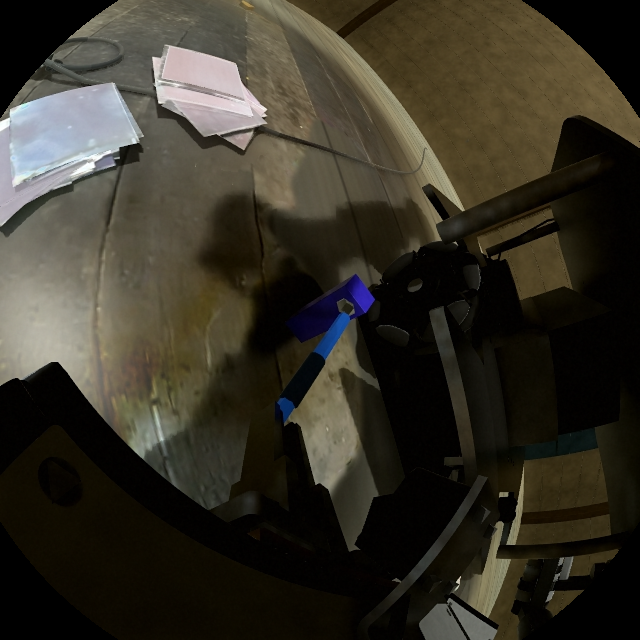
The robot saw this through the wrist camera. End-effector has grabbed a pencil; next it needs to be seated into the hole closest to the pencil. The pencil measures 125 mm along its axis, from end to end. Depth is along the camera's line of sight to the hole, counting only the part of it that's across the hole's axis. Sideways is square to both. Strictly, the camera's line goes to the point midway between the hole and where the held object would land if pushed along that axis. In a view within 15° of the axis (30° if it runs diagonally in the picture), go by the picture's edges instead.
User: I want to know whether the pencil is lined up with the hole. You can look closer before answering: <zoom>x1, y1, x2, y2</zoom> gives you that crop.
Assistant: <zoom>300, 270, 400, 370</zoom>
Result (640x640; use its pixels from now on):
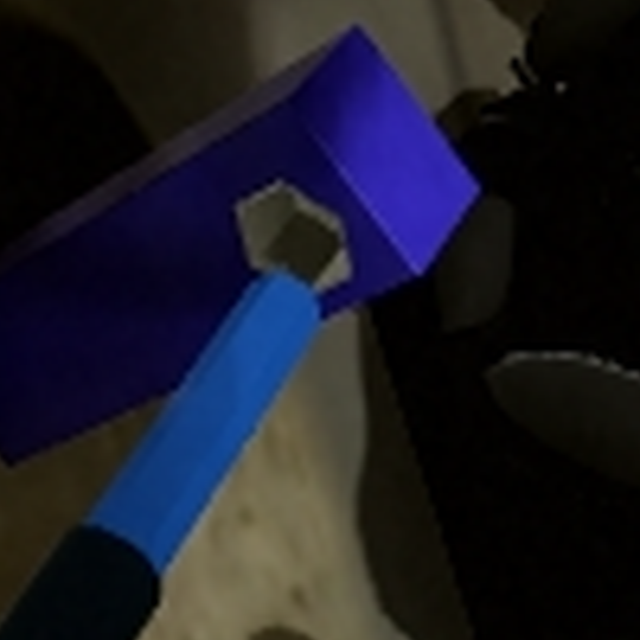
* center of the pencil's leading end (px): (286, 302)
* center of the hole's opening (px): (294, 241)
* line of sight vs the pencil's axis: 44 degrees
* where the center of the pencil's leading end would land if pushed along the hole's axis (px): (306, 277)
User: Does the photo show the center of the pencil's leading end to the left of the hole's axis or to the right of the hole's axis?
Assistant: right
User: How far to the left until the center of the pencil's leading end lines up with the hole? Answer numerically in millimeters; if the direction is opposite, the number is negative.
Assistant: 3.8
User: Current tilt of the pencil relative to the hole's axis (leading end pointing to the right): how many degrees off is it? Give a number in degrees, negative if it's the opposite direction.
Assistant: -4
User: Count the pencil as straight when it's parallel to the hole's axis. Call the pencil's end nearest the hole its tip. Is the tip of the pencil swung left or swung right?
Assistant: It's swung left.
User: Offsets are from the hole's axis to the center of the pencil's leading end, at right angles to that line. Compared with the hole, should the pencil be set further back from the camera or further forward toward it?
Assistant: Further forward
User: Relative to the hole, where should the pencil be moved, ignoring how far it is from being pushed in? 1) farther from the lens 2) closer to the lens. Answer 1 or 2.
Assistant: 2
